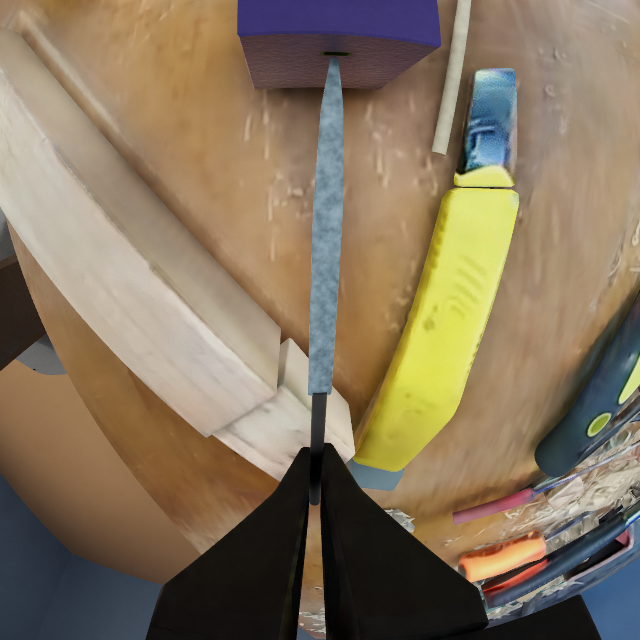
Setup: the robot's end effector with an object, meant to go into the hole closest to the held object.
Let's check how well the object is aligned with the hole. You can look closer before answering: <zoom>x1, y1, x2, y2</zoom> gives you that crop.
<zoom>260, 10, 420, 170</zoom>
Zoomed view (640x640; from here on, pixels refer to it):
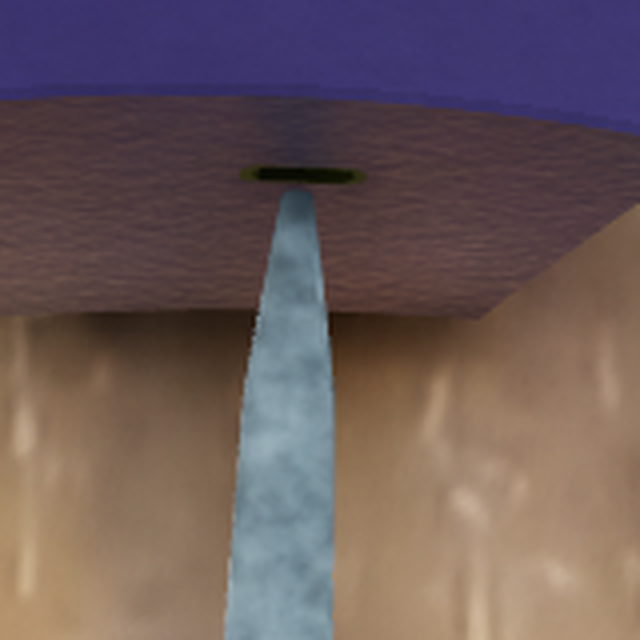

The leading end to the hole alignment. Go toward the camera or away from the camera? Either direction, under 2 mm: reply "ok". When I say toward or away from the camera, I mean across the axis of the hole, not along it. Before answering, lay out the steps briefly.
Leading end at (297,194), hole at (303,175)
Gap along the axis ≈ 1.1 mm
Pushed straight in, it lands at (296,177)
Its miss has a component of 2.4 px away from the camera
Scale that way ≈ 5.93 px/mm
Offset = 2.4 / 5.93 = 0.4 mm
So: ok

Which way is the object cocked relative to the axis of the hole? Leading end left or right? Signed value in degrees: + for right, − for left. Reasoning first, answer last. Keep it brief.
Leading end at (297,194)
20 mm back along its center line: (283,530)
If it were straight, that would be at (306,531)
The difference has a component of 22.7 px left
At about 18.63 px/mm, that's 22.7 / 18.63 = 1.2 mm
Its rear end leans asin(1.2 / 20) = 3° that way, so its leading end points right
So: 3
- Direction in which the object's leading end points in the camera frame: [0.04, -0.90, -0.43]
